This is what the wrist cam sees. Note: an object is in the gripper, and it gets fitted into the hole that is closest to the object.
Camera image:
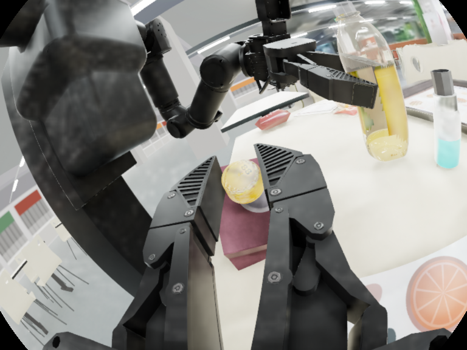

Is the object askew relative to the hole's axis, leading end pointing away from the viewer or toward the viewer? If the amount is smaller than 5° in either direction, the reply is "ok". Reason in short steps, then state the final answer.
Leading end at [245, 186]
10 mm back along its center line: [242, 179]
If it were straight, that would be at [244, 180]
The difference has a component of 0.5 px away from the viewer
At about 1.15 px/mm, that's 0.5 / 1.15 = 0.4 mm
Its tail end leans asin(0.4 / 10) = 2° that way, so its leading end points toward the viewer
So: ok

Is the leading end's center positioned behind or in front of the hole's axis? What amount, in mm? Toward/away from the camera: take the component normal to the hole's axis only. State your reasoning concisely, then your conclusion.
Leading end at [245, 186], hole at [258, 190]
Gap along the axis ≈ 16.9 mm
Pushed straight in, it lands at [246, 195]
Its miss has a component of 4.2 px toward the viewer
Scale that way ≈ 1.02 px/mm
Offset = 4.2 / 1.02 = 4.1 mm
So: 4.1 mm in front

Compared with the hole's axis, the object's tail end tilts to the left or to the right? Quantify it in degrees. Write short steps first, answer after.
Leading end at [245, 186]
10 mm back along its center line: [242, 179]
If it were straight, that would be at [244, 180]
The difference has a component of 2.2 px to the left
At about 1.33 px/mm, that's 2.2 / 1.33 = 1.7 mm
Its tail end leans asin(1.7 / 10) = 10° that way, so its leading end points to the right
So: 10° left

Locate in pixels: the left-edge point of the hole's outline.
[240, 191]

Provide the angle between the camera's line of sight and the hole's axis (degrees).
27

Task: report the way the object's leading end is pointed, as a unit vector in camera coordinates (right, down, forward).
[0.27, 0.55, 0.79]
